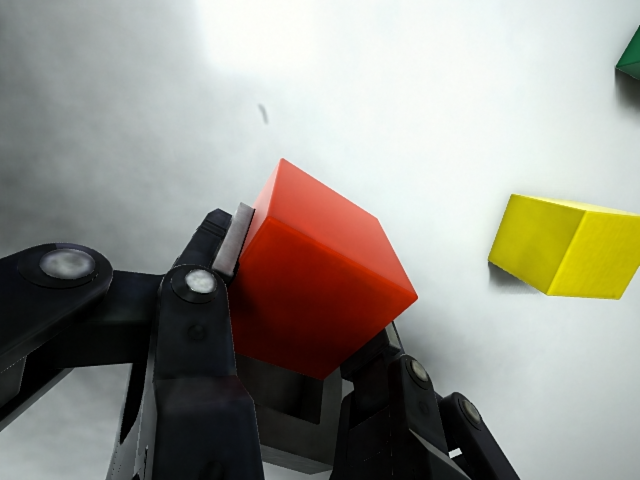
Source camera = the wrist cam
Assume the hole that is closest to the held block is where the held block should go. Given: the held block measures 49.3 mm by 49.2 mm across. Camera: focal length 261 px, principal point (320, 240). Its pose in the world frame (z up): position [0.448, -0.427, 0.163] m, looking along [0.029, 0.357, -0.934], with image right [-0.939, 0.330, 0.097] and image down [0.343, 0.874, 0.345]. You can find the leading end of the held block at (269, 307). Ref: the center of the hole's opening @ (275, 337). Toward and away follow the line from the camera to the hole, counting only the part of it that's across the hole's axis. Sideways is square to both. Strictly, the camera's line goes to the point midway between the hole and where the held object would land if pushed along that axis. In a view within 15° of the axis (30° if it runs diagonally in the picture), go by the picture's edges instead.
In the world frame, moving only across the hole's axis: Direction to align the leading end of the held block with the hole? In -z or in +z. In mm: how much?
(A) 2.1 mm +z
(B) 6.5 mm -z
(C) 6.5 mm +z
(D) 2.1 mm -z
C
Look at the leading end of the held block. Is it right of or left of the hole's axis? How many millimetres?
10.2 mm left
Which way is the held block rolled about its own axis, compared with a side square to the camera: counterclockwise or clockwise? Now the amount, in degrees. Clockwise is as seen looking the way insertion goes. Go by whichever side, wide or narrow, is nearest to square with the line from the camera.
23° counterclockwise
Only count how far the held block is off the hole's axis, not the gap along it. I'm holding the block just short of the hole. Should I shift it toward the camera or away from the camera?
I should shift it toward the camera.
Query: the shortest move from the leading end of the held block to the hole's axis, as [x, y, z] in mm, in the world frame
[-2.9, 7.8, 6.5]
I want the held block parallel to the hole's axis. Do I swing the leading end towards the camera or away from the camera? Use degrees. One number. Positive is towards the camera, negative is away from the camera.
-10
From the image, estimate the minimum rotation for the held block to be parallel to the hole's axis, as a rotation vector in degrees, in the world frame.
[-6, 8, 1]
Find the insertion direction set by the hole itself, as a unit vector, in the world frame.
[0.73, 0.58, -0.37]
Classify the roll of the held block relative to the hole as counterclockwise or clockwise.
counterclockwise
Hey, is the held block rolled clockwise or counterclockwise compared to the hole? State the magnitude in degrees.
5° counterclockwise
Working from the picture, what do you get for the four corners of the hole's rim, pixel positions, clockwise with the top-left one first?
(240, 267), (330, 311), (319, 425), (185, 379)
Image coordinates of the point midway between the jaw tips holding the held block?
(300, 254)
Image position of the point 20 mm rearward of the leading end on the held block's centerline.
(295, 275)
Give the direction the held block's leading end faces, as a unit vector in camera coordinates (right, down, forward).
[-0.56, 0.71, 0.42]
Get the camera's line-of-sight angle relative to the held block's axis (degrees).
48
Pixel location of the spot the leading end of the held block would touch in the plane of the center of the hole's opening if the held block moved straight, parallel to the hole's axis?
(262, 315)
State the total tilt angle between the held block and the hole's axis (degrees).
10
